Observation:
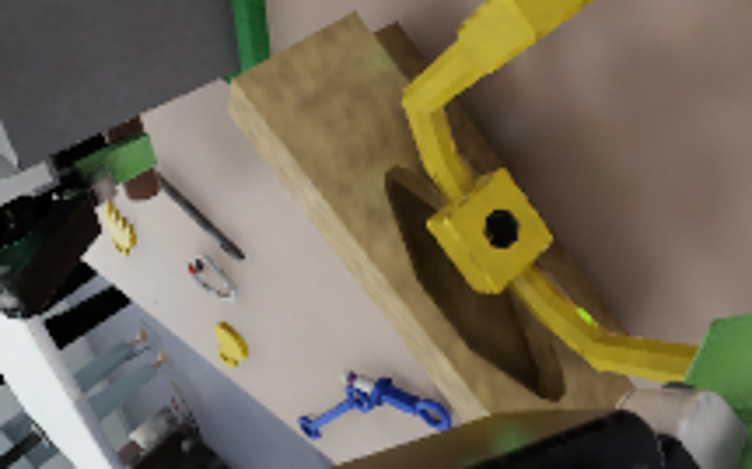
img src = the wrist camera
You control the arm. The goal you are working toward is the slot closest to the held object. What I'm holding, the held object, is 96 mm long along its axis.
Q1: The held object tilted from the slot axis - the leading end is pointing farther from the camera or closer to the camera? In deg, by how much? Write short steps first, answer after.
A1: If it were straight, the held object would be seen about 22° from end-on
It's seen about 23° from end-on
Its back end leans 23 - 22 = 1° farther from the camera, so its leading end points closer to the camera
Final answer: 1° closer

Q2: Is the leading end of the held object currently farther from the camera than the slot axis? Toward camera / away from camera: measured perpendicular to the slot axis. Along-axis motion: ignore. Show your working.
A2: Leading end at [479, 232], slot at [476, 284]
Gap along the axis ≈ 1.0 mm
Pushed straight in, it lands at [478, 232]
Its miss has a component of 8.7 px farther from the camera
Scale that way ≈ 3.14 px/mm
Offset = 8.7 / 3.14 = 2.8 mm
Final answer: yes

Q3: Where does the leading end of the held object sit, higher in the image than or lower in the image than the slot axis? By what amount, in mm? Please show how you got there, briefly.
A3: Leading end at [479, 232], slot at [476, 284]
Gap along the axis ≈ 1.0 mm
Pushed straight in, it lands at [478, 232]
Its miss has a component of 50.8 px up in the image
Scale that way ≈ 3.45 px/mm
Offset = 50.8 / 3.45 = 14.7 mm
Final answer: 14.7 mm higher

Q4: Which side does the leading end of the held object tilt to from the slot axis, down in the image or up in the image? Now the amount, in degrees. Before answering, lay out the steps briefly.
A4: Leading end at [479, 232]
50 mm back along its center line: [563, 218]
If it were straight, that would be at [559, 211]
The difference has a component of 7.5 px down in the image
At about 4.41 px/mm, that's 7.5 / 4.41 = 1.7 mm
Its back end leans asin(1.7 / 50) = 2° that way, so its leading end points up in the image
Final answer: 2° up

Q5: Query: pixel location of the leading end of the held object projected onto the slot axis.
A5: [478, 284]
